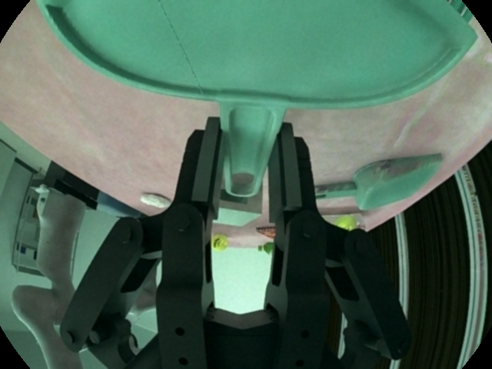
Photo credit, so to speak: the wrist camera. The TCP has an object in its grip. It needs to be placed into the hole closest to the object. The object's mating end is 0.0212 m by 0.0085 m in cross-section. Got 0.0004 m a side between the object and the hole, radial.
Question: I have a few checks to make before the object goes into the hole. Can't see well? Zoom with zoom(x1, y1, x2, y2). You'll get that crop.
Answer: zoom(210, 90, 370, 250)
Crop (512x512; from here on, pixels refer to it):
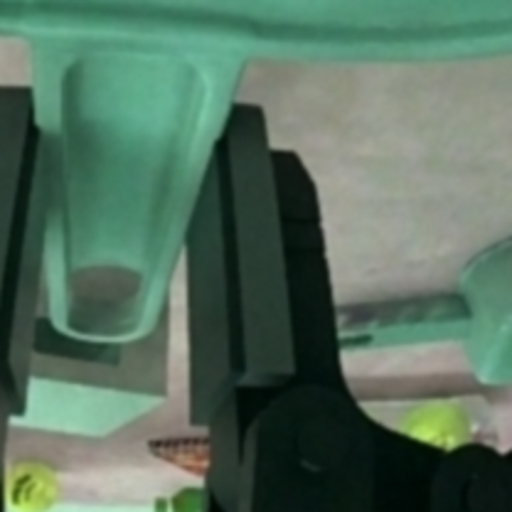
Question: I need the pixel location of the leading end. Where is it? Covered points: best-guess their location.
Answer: (101, 324)
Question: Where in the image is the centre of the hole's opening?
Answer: (77, 341)
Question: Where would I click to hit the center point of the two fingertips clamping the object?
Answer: (121, 175)
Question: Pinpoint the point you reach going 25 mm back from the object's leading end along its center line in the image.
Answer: (108, 270)
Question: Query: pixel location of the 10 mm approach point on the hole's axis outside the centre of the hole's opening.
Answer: (89, 327)
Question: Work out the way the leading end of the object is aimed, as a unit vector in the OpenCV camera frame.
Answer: [-0.07, 0.42, 0.91]
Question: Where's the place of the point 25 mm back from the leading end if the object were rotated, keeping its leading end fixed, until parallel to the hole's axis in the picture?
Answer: (144, 277)
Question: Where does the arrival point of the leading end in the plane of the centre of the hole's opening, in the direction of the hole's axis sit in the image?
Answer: (75, 353)
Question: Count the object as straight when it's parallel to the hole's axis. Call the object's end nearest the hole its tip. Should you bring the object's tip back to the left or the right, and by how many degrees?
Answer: The left, 15°
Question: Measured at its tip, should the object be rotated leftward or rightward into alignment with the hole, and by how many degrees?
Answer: Leftward, 15°
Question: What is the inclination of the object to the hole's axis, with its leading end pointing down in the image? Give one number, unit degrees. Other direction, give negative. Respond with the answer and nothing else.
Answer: 2
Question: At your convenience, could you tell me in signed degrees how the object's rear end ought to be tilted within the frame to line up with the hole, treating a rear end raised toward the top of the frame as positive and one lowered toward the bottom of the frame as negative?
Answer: -2°
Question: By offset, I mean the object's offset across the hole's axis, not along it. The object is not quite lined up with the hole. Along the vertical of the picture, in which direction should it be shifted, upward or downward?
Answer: Upward
